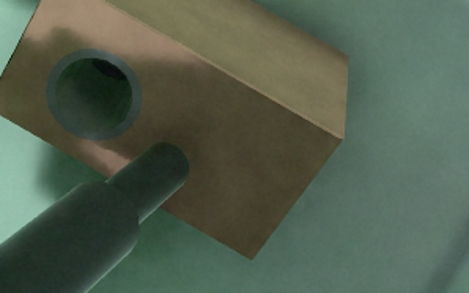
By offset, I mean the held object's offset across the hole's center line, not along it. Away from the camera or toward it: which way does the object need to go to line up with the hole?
toward
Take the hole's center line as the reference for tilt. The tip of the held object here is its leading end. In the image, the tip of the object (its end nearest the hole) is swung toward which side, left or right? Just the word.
right
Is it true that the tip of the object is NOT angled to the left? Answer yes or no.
yes
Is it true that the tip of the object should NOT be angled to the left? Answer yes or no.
no
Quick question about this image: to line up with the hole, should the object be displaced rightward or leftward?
It should be displaced leftward.
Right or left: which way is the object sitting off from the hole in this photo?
right
